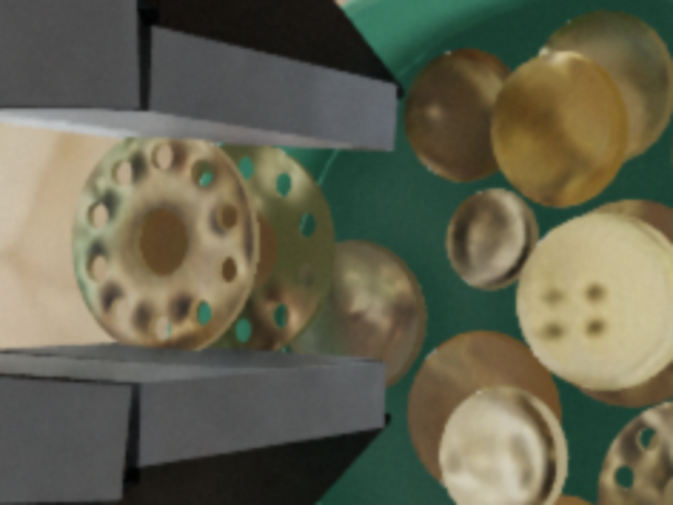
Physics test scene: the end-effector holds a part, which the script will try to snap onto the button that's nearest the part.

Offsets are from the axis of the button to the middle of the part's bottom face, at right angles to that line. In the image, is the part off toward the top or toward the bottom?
Top
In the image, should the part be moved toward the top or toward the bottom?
Bottom
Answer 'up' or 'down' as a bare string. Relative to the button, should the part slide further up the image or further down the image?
down
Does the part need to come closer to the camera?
No.
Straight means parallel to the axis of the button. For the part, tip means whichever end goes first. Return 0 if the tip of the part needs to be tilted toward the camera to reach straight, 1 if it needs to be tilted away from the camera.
1
